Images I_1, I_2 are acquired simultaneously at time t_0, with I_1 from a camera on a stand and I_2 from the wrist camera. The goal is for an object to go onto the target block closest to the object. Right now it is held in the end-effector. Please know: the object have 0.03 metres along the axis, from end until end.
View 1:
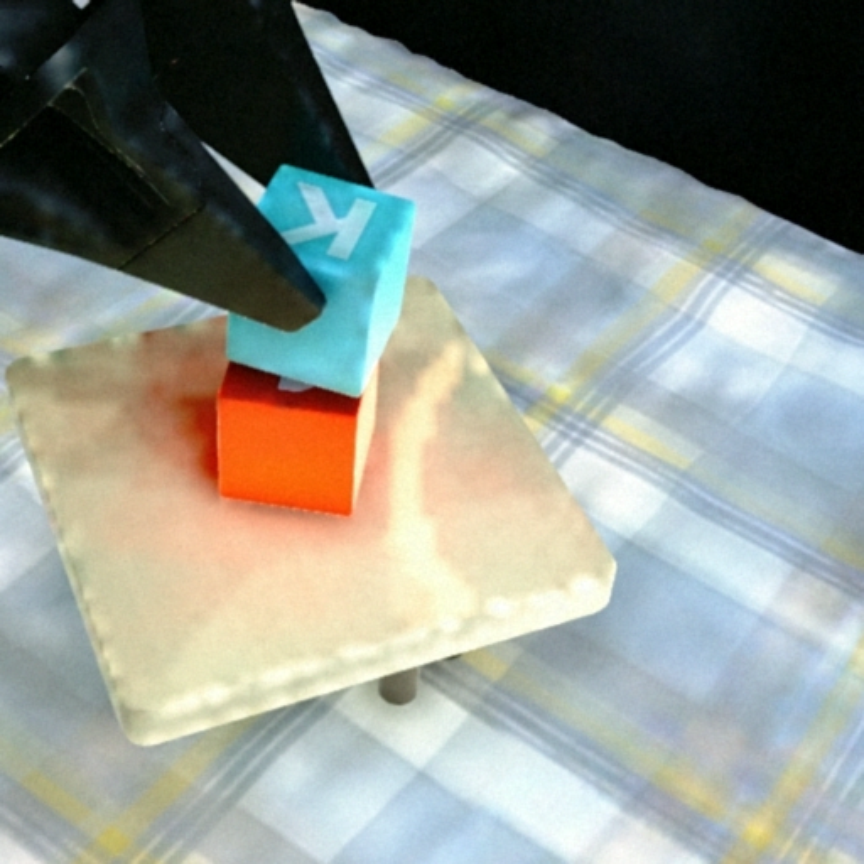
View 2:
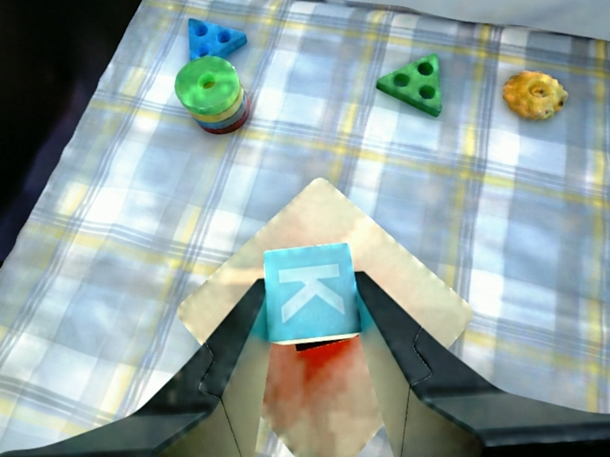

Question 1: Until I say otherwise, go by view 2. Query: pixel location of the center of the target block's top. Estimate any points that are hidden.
(323, 307)
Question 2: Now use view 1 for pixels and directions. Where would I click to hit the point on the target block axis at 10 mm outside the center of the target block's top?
(301, 323)
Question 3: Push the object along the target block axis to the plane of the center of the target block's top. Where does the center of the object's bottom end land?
(314, 350)
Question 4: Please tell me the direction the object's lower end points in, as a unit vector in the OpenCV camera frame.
[-0.13, 0.70, 0.70]
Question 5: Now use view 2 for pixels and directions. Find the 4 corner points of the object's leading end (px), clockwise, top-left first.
(275, 271), (344, 264), (354, 337), (280, 345)
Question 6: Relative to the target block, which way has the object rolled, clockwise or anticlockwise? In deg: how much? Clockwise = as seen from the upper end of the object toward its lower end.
clockwise, 8 deg
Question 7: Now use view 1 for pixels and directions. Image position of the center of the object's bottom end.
(314, 336)
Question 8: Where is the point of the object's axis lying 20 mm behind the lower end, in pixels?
(322, 262)
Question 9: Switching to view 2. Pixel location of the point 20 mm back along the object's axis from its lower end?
(311, 295)
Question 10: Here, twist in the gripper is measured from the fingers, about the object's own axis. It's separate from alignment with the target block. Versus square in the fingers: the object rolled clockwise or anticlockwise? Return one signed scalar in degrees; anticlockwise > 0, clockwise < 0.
2
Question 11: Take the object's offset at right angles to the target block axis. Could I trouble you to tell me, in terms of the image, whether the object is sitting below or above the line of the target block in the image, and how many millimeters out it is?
Above, 1 mm
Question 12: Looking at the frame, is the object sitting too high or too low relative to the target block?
Too high
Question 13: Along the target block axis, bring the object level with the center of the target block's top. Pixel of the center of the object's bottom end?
(313, 303)
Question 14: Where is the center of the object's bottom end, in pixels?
(313, 303)
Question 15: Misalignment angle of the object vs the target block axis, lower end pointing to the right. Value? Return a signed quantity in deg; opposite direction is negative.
1
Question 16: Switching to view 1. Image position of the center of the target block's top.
(300, 359)
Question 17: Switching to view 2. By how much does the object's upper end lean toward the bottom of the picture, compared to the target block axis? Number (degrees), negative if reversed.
-3
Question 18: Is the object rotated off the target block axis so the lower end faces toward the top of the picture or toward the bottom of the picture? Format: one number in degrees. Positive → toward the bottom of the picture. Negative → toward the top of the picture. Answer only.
3
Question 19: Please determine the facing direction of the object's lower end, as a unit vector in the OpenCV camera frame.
[0.05, 0.35, 0.93]
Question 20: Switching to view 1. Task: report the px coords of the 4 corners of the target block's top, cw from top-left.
(246, 305), (381, 324), (358, 418), (215, 396)
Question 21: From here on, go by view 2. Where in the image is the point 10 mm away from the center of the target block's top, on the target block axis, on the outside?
(323, 305)
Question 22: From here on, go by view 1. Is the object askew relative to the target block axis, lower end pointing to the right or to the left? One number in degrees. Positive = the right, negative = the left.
-3
